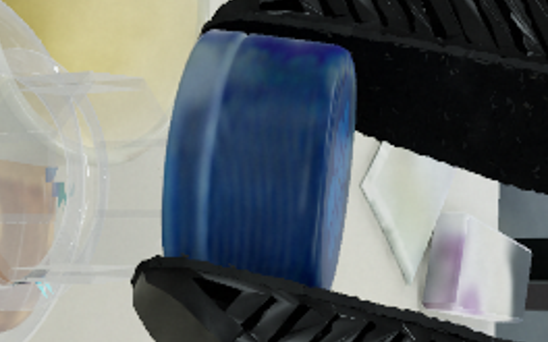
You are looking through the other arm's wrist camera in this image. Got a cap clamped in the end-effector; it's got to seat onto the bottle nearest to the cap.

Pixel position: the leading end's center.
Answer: (197, 164)
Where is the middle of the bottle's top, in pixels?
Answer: (118, 177)
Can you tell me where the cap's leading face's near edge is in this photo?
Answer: (162, 172)
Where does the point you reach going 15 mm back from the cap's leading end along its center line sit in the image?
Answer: (325, 178)
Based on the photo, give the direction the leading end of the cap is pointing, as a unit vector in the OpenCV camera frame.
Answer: [-0.98, -0.11, 0.18]
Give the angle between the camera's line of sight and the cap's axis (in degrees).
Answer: 76.9°
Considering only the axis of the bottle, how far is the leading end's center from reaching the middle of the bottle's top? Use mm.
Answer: 7.8 mm
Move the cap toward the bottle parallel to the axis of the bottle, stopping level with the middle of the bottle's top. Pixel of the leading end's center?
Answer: (144, 165)
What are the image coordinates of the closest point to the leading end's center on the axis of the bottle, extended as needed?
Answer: (173, 176)
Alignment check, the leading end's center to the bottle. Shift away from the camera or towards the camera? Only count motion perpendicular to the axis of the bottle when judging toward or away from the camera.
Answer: towards
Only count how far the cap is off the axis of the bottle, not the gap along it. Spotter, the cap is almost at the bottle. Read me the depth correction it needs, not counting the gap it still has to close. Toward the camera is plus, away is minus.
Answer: +4.9 mm
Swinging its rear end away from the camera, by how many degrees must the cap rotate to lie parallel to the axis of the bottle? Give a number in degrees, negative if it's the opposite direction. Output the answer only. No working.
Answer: -21.8
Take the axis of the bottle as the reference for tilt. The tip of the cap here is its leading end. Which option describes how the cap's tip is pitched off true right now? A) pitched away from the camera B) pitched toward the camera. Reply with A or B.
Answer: B
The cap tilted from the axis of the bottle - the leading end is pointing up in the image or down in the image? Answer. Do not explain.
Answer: up
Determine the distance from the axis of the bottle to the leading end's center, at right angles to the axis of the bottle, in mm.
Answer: 5.1 mm
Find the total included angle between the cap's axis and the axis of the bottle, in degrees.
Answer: 23.0°
